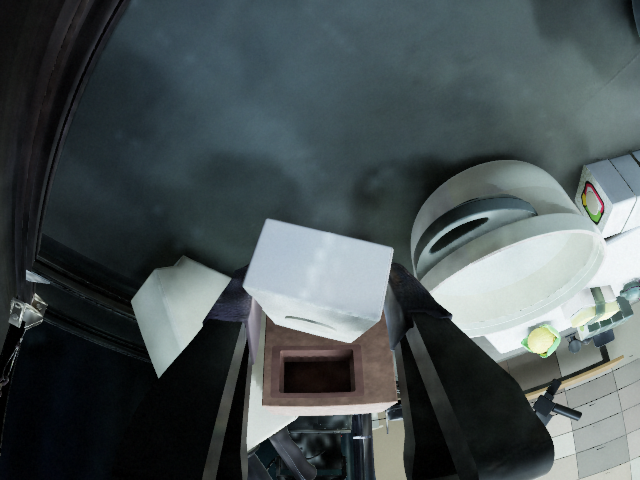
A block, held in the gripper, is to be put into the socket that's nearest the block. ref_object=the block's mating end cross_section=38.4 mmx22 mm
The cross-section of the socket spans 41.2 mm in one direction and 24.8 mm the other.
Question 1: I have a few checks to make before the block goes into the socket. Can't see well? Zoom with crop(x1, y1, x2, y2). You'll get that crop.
crop(210, 140, 530, 460)
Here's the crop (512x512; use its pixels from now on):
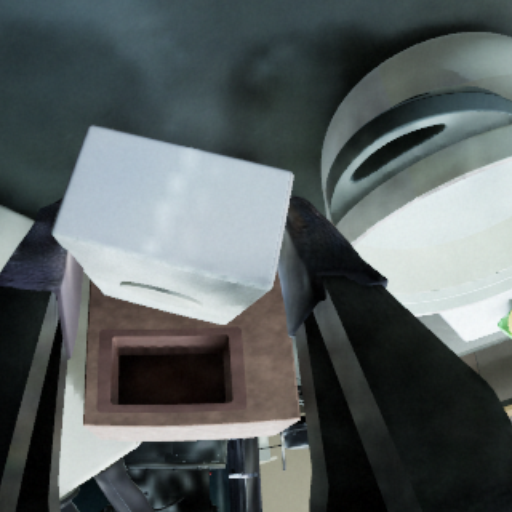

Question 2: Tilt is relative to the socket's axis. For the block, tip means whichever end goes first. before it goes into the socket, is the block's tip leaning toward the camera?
no

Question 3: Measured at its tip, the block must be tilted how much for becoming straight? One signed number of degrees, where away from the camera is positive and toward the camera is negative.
-14.3°

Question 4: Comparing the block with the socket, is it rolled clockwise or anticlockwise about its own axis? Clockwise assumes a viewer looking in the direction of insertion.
Clockwise

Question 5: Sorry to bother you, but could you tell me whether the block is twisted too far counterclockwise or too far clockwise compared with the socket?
Clockwise
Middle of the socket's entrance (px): (171, 370)
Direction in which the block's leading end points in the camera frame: [-0.01, 0.39, 0.92]
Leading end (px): (173, 276)

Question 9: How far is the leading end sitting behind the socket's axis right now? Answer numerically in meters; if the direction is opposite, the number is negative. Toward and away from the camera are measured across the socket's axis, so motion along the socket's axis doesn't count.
0.022

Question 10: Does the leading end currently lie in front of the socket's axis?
No

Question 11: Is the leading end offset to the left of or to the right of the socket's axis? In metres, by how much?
Right, 0.001 m
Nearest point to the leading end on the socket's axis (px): (170, 344)

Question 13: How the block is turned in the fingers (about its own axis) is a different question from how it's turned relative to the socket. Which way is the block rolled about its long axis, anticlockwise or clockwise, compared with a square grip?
Clockwise
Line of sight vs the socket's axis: 13.8°
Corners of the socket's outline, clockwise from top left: (112, 336), (228, 334), (233, 402), (110, 404)
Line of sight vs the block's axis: 10.0°
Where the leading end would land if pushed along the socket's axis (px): (173, 312)
